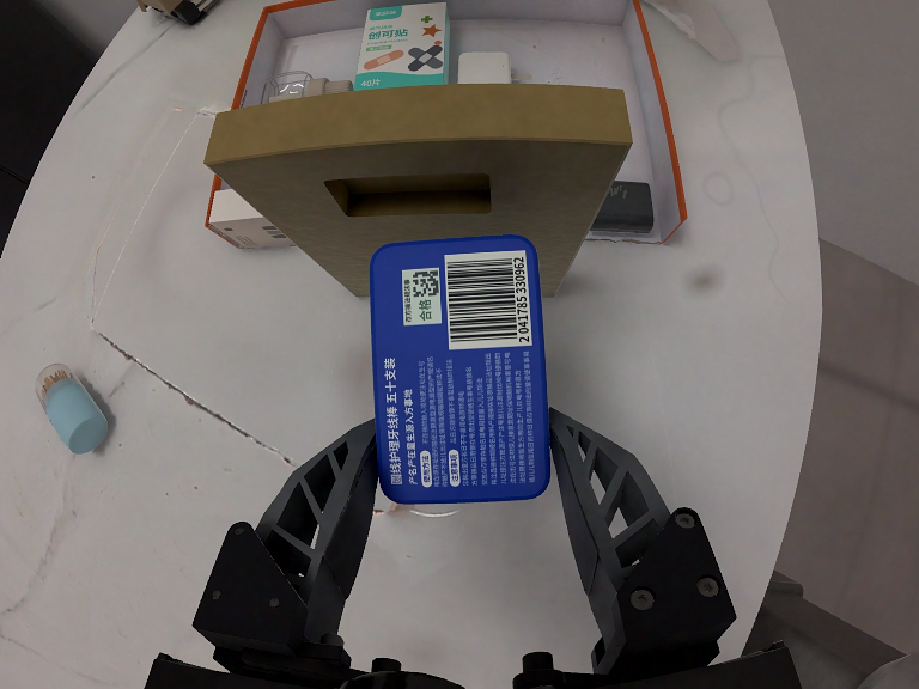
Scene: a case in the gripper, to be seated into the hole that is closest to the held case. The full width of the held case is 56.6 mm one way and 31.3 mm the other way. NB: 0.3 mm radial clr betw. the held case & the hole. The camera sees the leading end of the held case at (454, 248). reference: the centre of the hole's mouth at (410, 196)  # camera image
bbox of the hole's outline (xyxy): [320, 173, 491, 217]
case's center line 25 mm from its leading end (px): (458, 317)
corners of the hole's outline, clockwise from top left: (320, 180), (490, 173), (491, 213), (347, 217)
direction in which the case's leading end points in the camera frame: [-0.05, -1.00, 0.07]
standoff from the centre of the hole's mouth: 17.4 mm
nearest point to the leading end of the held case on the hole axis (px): (408, 241)
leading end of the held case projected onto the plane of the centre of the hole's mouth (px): (455, 204)
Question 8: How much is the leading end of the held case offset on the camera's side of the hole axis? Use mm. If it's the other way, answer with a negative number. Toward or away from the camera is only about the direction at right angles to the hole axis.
-5.0
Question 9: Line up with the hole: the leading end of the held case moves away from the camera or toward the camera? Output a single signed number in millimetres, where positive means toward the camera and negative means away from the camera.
+5.0
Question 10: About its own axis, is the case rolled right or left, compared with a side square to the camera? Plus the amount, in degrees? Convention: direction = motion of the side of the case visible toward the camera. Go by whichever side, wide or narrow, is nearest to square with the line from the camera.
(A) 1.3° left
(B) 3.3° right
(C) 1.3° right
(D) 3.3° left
D
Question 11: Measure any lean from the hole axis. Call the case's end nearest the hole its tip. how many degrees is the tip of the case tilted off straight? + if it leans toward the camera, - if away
+4.1°
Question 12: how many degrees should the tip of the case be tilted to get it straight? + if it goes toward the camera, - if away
-4.1°
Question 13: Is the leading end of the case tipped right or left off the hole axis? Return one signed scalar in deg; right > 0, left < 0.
-4.4
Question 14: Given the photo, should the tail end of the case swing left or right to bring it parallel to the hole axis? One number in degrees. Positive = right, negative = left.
-4.4
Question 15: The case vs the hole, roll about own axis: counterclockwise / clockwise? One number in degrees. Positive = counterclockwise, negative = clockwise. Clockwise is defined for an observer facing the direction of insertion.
-0.4
